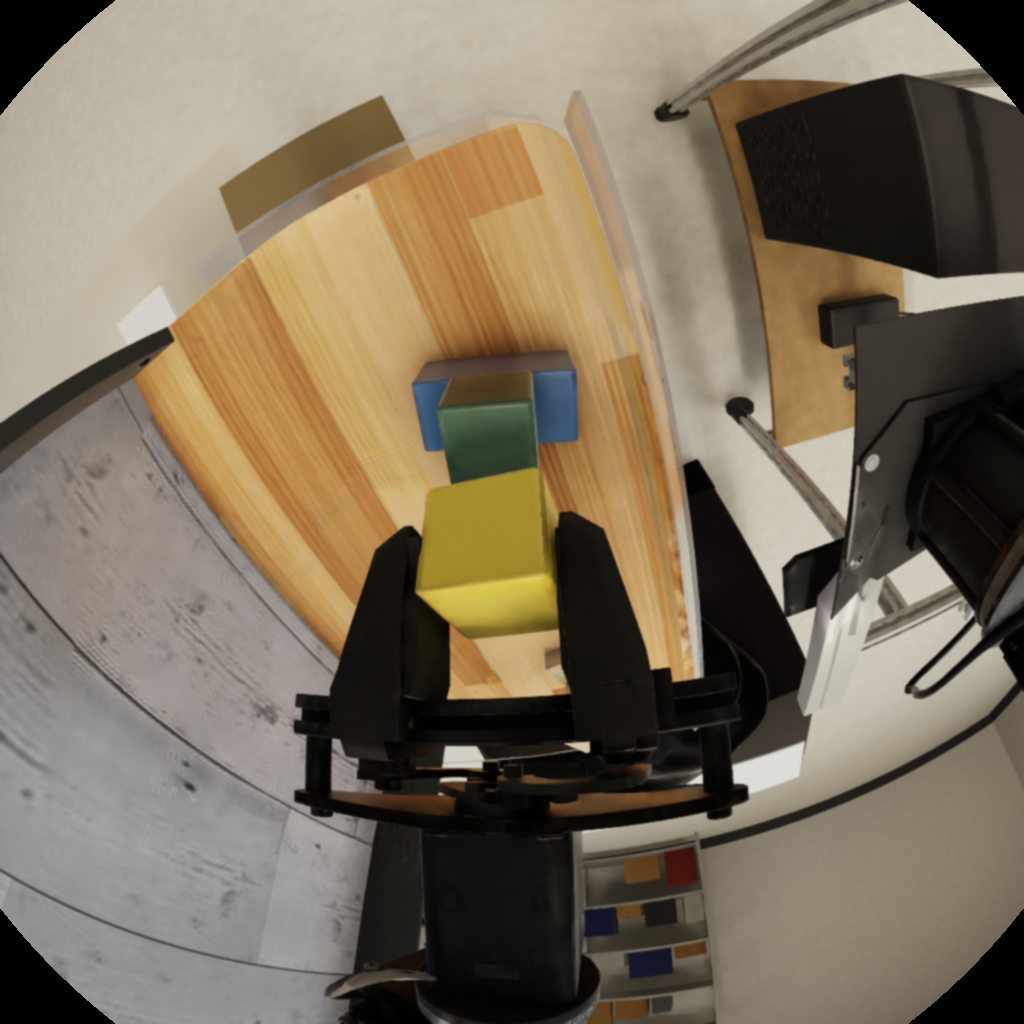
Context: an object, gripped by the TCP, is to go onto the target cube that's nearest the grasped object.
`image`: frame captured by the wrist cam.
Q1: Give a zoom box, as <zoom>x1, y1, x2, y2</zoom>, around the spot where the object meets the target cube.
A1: <zoom>320, 330, 710, 720</zoom>
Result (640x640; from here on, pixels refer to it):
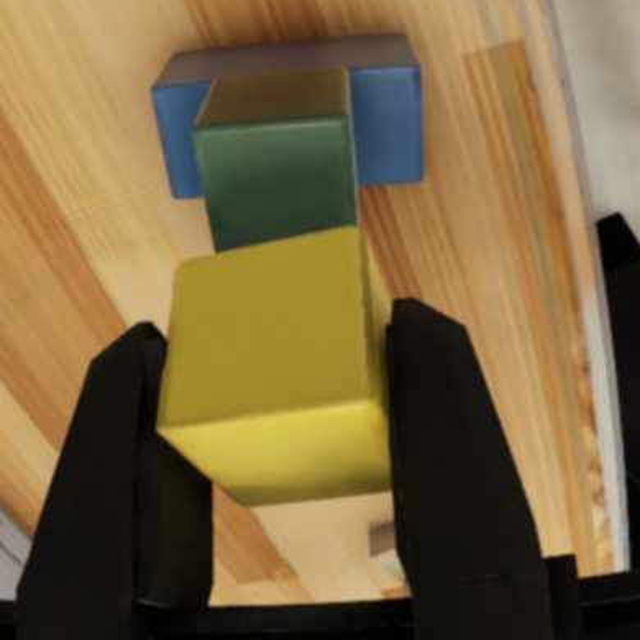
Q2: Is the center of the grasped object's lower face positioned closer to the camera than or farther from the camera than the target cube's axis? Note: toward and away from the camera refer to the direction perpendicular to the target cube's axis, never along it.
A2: Farther
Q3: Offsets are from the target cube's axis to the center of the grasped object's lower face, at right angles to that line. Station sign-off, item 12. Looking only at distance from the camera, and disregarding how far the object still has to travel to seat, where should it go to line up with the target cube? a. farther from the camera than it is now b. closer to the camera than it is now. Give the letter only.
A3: b
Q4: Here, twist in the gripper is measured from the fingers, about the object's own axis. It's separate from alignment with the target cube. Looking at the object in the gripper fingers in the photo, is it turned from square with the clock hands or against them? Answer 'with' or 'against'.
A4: against
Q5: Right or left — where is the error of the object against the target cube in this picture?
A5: Right
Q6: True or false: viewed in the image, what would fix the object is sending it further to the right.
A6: False
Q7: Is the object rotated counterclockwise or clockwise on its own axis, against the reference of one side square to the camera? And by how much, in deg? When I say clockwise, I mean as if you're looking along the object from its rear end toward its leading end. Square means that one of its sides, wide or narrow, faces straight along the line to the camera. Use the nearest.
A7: Counterclockwise, 18°
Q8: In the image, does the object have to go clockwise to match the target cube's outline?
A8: Yes.
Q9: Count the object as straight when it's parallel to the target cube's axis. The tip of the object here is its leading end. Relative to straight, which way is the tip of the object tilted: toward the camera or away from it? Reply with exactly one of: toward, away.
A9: toward
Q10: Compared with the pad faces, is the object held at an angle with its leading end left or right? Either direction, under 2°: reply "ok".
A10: ok
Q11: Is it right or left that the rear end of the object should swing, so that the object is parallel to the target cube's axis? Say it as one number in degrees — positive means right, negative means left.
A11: -4
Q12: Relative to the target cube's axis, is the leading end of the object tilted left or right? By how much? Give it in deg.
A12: Left, 4°
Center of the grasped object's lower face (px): [295, 298]
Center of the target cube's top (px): [278, 195]
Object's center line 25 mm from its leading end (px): [294, 440]
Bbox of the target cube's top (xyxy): [188, 114, 360, 268]
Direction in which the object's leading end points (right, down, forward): [-0.01, -0.81, 0.59]
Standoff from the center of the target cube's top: 27.0 mm
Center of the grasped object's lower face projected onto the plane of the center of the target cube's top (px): [301, 215]
